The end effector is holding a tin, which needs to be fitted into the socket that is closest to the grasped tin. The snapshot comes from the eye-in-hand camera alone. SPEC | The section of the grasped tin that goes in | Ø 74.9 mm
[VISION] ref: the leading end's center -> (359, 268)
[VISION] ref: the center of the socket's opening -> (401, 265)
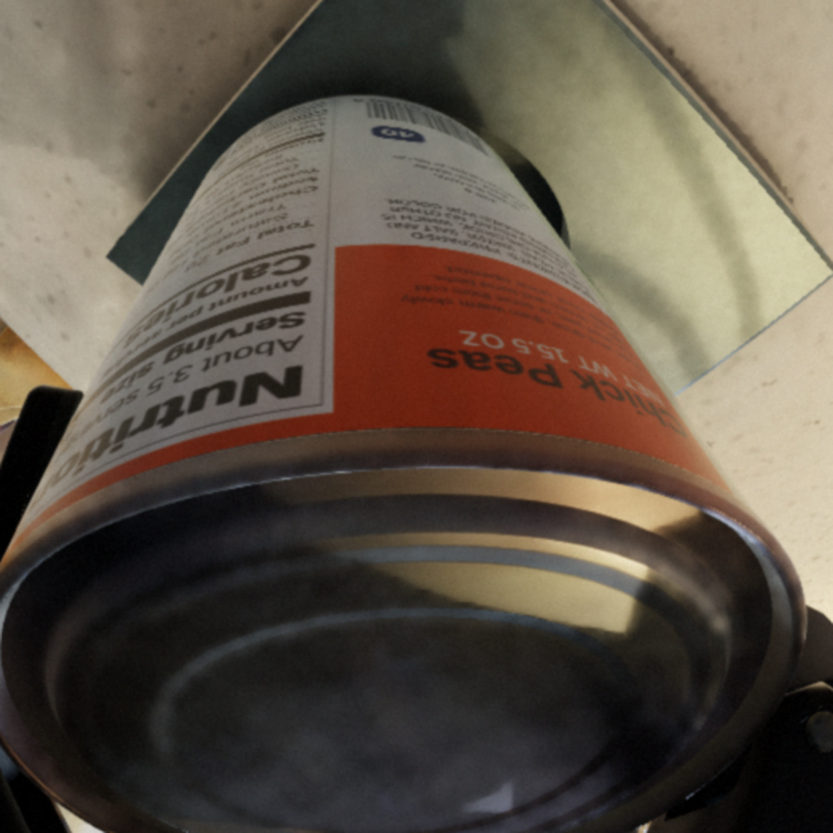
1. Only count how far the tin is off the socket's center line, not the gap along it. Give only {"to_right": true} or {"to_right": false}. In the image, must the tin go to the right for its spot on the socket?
{"to_right": true}
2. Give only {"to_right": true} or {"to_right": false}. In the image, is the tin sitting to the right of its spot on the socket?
{"to_right": false}
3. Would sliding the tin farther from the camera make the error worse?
No
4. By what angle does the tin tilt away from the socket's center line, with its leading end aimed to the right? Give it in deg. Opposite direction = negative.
-6.9
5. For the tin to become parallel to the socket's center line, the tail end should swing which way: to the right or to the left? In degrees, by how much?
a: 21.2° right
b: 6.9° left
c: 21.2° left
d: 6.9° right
b
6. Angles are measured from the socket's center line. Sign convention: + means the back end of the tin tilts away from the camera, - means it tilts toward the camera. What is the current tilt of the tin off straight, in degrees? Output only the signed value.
-11.3
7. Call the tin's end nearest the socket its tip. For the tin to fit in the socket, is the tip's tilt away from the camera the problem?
Yes
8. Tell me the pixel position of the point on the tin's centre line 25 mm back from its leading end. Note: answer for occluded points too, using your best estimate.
(363, 324)
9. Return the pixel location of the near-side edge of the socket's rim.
(431, 110)
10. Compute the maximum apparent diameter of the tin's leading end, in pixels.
348 px
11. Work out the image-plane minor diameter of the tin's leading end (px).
318 px
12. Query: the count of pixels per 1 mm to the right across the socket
4.5
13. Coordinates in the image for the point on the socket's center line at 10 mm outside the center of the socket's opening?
(397, 291)
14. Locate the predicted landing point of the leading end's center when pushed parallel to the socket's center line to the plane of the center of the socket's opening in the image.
(365, 244)
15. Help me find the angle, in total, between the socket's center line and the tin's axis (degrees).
13.3°
